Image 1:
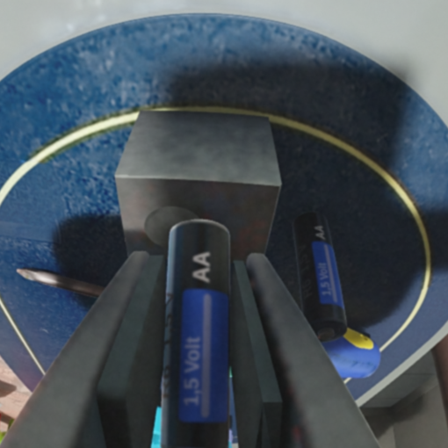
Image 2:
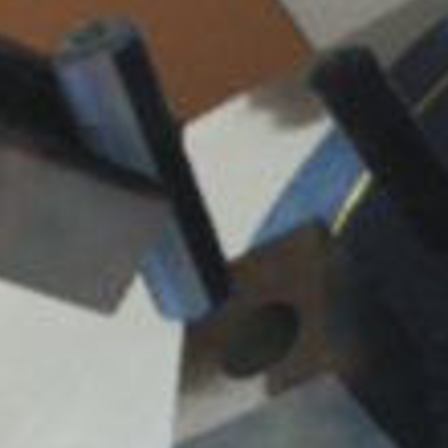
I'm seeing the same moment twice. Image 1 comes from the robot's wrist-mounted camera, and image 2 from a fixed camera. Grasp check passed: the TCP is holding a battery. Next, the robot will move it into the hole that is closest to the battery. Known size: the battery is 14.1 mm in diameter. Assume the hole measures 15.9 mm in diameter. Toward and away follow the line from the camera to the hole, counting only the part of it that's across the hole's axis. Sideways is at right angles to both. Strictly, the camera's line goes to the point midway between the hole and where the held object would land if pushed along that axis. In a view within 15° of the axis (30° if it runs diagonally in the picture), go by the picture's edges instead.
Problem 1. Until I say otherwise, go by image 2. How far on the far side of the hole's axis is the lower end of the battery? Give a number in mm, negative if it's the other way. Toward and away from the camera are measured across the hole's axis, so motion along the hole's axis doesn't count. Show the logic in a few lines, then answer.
Image 2: leading end at (196, 297), hole at (259, 339)
Image 1: leading end at (199, 232), hole at (173, 228)
Let g be the gap along the axis, d the offset away from image 2's camera, and s the offset to the right in image 2
s ≈ -3.1 mm
In image 2 it looks 12.3 mm out along the axis: 0.82 g + 0.58 d + 0.01 s = 12.3
In image 1 it looks -0.1 mm out along the axis: 0.7 g - 0.42 d + 0.58 s = -0.1
Solving: g = 8.2 mm, d = 9.6 mm
Answer: +9.6
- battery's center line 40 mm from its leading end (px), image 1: (195, 408)
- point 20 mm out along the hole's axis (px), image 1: (165, 289)
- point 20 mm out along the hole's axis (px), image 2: (187, 258)
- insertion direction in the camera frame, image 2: [0.57, 0.71, 0.43]
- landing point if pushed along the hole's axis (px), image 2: (223, 327)
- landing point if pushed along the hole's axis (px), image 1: (201, 209)
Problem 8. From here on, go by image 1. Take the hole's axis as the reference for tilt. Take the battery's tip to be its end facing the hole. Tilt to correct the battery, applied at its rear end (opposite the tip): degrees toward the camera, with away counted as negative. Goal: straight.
17°
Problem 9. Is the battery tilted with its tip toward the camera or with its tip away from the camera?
It's tilted 17° with its tip toward the camera.
